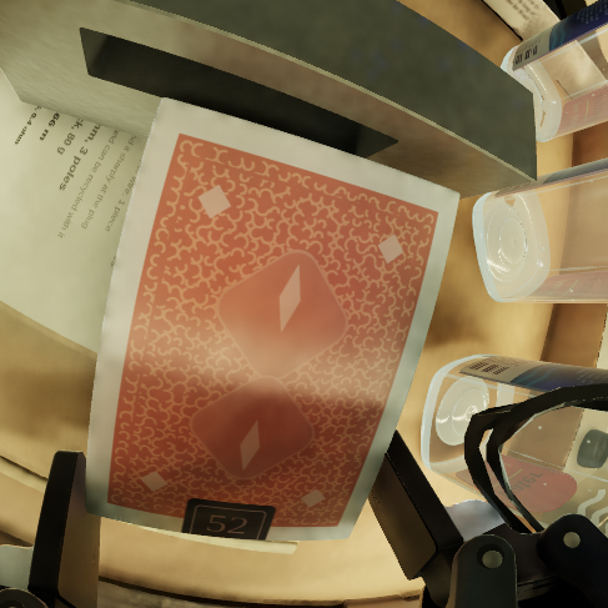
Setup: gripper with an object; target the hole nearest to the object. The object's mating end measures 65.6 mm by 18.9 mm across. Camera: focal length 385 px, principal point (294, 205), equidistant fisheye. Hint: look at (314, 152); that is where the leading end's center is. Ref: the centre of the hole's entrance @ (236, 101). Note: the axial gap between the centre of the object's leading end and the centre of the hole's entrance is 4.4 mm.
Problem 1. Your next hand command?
Swing the object's rear end 9° nearer to the camera, pivoting on its leading end. Turn it 6° clockwise, as seen from its rear end. Move the object 18.4 mm to the left and 6.0 mm nearer to the camera. Then slide it straight in.
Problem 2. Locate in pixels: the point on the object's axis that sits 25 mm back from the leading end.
(285, 267)
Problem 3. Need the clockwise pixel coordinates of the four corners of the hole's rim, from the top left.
(78, 25), (400, 141), (352, 164), (88, 75)
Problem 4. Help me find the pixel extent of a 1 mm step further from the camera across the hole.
2.3
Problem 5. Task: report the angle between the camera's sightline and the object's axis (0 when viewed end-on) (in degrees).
77
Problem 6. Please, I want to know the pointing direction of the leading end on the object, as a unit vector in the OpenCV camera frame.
[0.25, -0.96, 0.08]
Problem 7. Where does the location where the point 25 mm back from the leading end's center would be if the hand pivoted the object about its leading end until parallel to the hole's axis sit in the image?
(290, 268)
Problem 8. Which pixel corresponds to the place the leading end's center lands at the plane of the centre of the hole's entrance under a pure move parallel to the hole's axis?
(318, 134)
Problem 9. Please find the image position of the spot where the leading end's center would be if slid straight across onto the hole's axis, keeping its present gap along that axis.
(230, 120)
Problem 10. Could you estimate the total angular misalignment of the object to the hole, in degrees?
9
